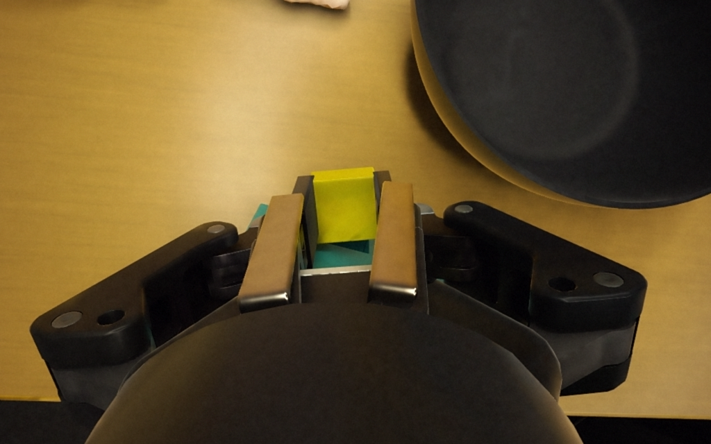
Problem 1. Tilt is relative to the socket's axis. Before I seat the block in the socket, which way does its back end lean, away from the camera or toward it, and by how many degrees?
Away from the camera, by 2 degrees.
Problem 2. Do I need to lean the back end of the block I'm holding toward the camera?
Yes.
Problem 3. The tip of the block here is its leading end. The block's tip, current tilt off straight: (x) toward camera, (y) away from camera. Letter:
x
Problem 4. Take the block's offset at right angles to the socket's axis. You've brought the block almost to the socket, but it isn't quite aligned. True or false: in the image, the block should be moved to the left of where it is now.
True
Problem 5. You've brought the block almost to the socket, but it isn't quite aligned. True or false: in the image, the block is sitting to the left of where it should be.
False
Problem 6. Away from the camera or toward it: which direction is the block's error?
Toward the camera.
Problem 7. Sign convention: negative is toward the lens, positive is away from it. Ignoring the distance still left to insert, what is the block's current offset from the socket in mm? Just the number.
-11.0
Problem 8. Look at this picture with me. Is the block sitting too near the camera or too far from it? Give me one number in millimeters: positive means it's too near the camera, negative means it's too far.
+11.0 mm
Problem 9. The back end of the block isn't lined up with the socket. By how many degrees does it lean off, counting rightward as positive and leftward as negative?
-20°
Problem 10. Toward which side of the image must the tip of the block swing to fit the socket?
Left
